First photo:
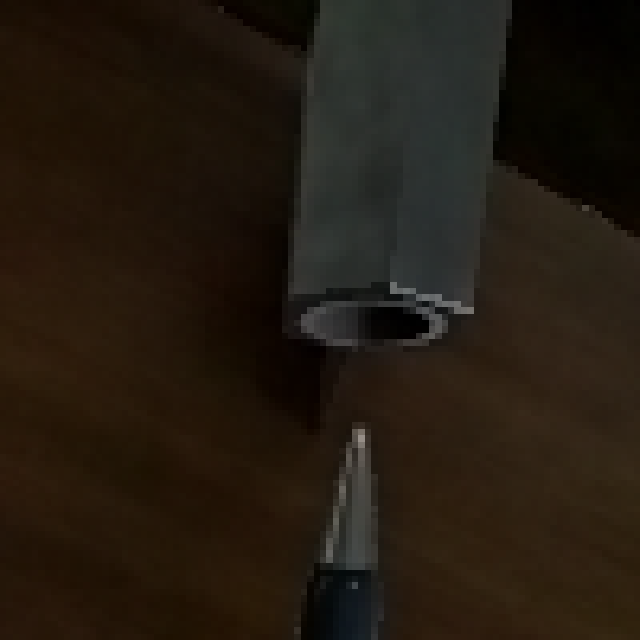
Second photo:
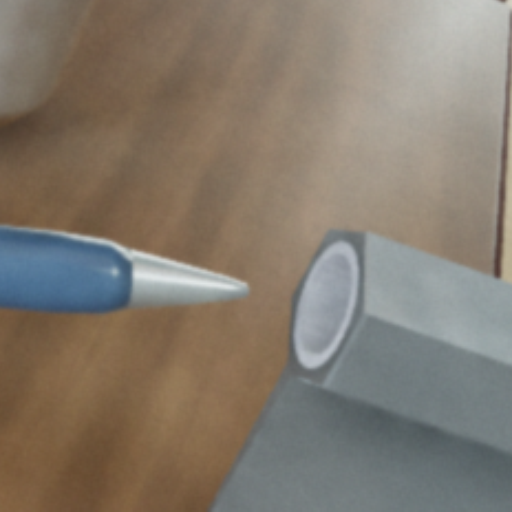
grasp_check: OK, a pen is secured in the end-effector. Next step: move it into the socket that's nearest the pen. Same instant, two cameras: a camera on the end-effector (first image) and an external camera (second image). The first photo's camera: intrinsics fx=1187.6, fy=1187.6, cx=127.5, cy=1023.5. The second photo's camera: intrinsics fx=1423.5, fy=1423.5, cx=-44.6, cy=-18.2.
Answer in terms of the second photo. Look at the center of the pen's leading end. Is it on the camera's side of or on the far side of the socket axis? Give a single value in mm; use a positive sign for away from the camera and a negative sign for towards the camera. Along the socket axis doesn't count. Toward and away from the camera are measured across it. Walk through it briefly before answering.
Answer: The second photo: leading end at [249, 291], socket at [325, 304]
The first photo: leading end at [361, 421], socket at [372, 325]
Let g be the gap along the axis, d the offset away from the second photo's camera, and s the offset downward in the second photo
s ≈ 1.6 mm
In the second photo it looks 8.8 mm out along the axis: 0.92 g + 0.4 d = 8.8
In the first photo it looks 0.0 mm across the axis (right is positive): -0.94 d + 0.35 s = 0.0
Solving: g = 9.3 mm, d = 0.6 mm
So: 0.6
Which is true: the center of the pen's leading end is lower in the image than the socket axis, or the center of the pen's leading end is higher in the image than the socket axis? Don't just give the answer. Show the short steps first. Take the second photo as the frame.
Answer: Leading end at [249, 291], socket at [325, 304]
Gap along the axis ≈ 9.3 mm
Pushed straight in, it lands at [319, 315]
Its miss has a component of 12.9 px down in the image
Scale that way ≈ 8.28 px/mm
Offset = 12.9 / 8.28 = 1.6 mm
So: lower
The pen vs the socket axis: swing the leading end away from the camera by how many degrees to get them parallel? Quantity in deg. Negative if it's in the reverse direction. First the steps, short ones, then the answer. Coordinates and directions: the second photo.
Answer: If it were straight, the pen would be seen about 69° from end-on
It's seen about 75° from end-on
Its tail end leans 75 - 69 = 6° away from the camera, so its leading end points towards the camera
So: 6
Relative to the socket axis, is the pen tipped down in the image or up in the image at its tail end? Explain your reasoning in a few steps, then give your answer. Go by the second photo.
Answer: Leading end at [249, 291]
20 mm back along its center line: [86, 275]
If it were straight, that would be at [97, 237]
The difference has a component of 39.2 px down in the image
At about 8.4 px/mm, that's 39.2 / 8.4 = 4.7 mm
Its tail end leans asin(4.7 / 20) = 14° that way, so its leading end points up in the image
So: down
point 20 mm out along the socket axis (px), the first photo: [350, 520]
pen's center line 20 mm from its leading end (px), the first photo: [340, 607]
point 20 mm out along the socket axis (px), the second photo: [174, 250]
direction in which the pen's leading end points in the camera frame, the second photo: [0.99, 0.11, 0.04]
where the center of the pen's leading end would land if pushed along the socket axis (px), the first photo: [371, 330]
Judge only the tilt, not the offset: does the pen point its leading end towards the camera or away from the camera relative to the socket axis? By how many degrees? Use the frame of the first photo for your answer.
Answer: towards, 14°
